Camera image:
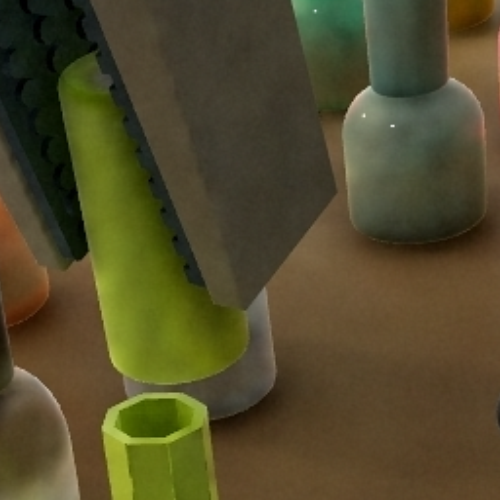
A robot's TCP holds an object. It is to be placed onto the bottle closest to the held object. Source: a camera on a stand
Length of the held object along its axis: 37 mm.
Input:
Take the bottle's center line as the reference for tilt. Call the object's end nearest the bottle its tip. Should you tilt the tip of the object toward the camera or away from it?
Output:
toward
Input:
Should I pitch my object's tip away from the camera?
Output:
No.
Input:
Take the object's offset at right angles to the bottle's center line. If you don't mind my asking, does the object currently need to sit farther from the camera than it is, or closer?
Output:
closer
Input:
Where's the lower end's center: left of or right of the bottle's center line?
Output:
Right
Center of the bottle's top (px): (153, 417)
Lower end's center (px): (180, 350)
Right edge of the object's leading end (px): (249, 339)
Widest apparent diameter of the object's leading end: 140 px
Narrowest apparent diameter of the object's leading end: 68 px
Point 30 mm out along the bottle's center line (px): (119, 188)
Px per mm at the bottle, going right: 8.4
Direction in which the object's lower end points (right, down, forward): [0.21, 0.84, 0.49]
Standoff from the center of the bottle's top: 6.4 mm
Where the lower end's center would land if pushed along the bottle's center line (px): (186, 396)
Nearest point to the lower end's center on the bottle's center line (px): (147, 371)
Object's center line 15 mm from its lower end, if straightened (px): (164, 237)
